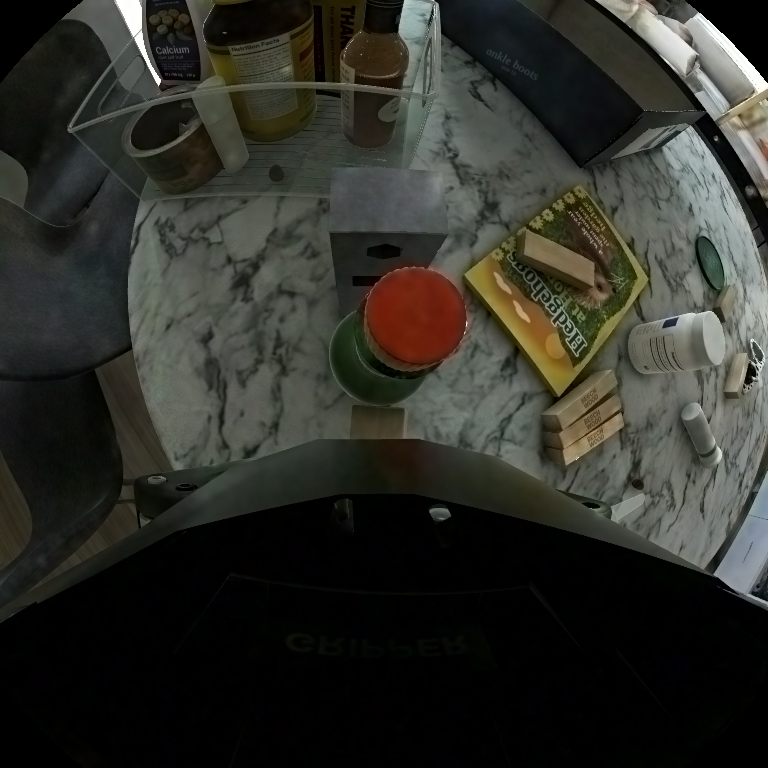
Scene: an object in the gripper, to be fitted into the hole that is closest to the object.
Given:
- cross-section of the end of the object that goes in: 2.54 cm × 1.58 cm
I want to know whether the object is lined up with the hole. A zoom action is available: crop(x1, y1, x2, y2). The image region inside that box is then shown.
crop(270, 210, 550, 490)
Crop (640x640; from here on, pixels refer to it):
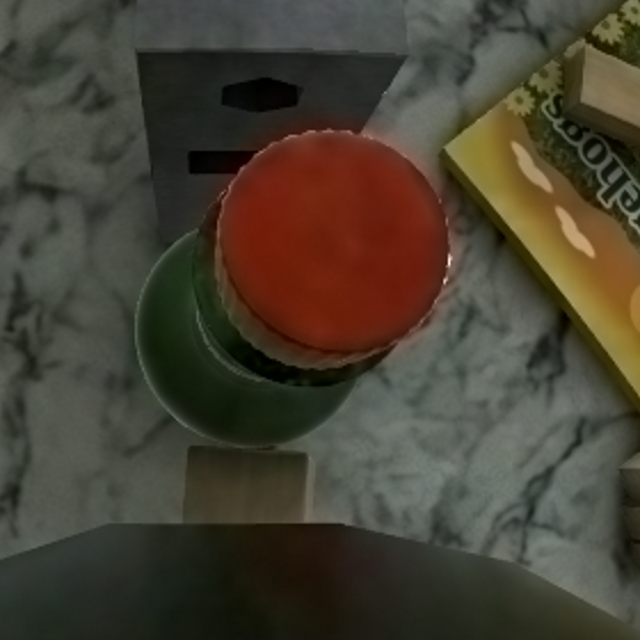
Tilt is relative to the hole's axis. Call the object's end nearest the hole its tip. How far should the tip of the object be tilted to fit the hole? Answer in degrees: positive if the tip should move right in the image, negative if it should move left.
-6.1°
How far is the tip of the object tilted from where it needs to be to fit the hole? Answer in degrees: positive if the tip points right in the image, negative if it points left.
+6.1°
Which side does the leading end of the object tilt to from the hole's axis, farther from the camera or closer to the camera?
Farther
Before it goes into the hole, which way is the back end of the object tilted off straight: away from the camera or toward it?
The back end is tilted 10.5° toward the camera.
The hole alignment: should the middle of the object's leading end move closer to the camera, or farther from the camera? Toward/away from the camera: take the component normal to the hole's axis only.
Farther
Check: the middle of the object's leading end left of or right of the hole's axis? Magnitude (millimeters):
Right, 0.2 mm
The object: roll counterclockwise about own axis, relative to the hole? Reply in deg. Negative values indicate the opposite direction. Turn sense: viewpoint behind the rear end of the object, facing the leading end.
+14.6
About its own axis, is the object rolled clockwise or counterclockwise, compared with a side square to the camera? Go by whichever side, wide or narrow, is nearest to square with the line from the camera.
Counterclockwise
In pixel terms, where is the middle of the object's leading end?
(253, 453)
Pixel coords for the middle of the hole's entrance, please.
(245, 163)
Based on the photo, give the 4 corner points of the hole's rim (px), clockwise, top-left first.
(188, 151), (307, 151), (297, 174), (187, 174)
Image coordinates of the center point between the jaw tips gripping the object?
(235, 593)
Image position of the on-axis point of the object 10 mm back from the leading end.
(249, 500)
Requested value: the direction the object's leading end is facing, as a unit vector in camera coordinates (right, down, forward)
[0.08, -0.98, 0.21]
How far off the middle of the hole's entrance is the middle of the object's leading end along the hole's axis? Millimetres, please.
65.3 mm
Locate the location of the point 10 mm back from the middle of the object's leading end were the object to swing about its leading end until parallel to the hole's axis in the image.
(254, 500)
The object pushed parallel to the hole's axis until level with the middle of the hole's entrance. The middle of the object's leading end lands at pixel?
(246, 156)
